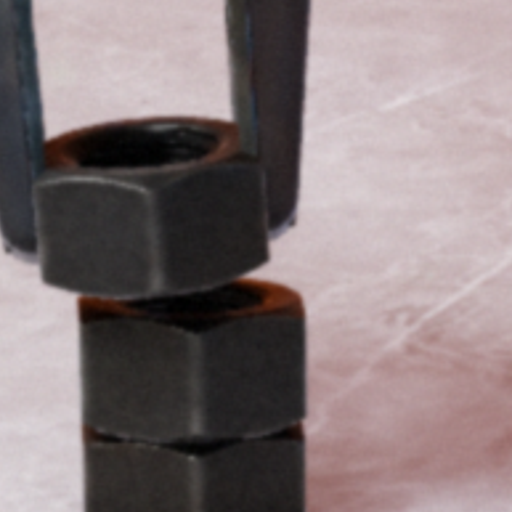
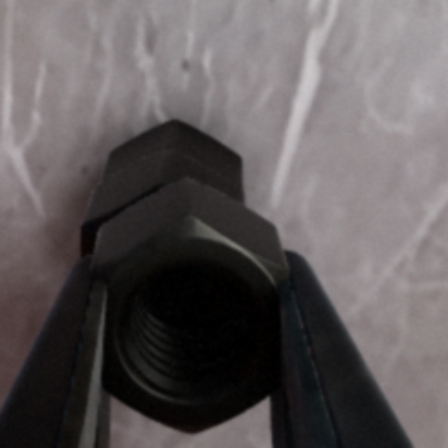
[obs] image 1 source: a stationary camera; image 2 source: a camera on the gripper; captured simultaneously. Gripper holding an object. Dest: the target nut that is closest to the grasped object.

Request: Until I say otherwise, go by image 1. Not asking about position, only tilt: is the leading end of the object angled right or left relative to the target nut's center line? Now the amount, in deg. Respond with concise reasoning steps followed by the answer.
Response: Leading end at (154, 265)
10 mm back along its center line: (145, 172)
If it were straight, that would be at (152, 170)
The difference has a component of 6.9 px left
At about 9.71 px/mm, that's 6.9 / 9.71 = 0.7 mm
Its rear end leans asin(0.7 / 10) = 4° that way, so its leading end points right
So: 4° right
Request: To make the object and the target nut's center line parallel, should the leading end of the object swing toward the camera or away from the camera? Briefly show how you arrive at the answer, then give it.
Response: If it were straight, the object would be seen about 79° from end-on
It's seen about 73° from end-on
Its rear end leans 79 - 73 = 6° toward the camera, so its leading end points away from the camera
So: Toward
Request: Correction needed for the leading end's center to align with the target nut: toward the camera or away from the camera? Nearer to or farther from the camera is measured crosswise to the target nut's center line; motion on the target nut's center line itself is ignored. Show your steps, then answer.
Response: Image 1: leading end at (154, 265), target nut at (190, 296)
Image 2: leading end at (188, 272), target nut at (162, 277)
Let g be the gap along the axis, d the offset away from image 1's camera, and s the offset to the right in image 1
s ≈ -3.7 mm
In image 1 it looks 3.3 mm out along the axis: 0.98 g + 0.2 d = 3.3
In image 2 it looks -1.1 mm out along the axis: 0.57 g + 0.82 d + 0.08 s = -1.1
Solving: g = 4.2 mm, d = -3.9 mm
So: Away
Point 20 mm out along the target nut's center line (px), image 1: (187, 107)
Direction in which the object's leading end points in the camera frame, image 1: [0.08, 0.96, 0.28]
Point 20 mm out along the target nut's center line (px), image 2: (146, 387)
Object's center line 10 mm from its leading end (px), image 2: (189, 316)
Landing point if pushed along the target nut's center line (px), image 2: (189, 253)
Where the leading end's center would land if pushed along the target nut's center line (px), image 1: (154, 304)
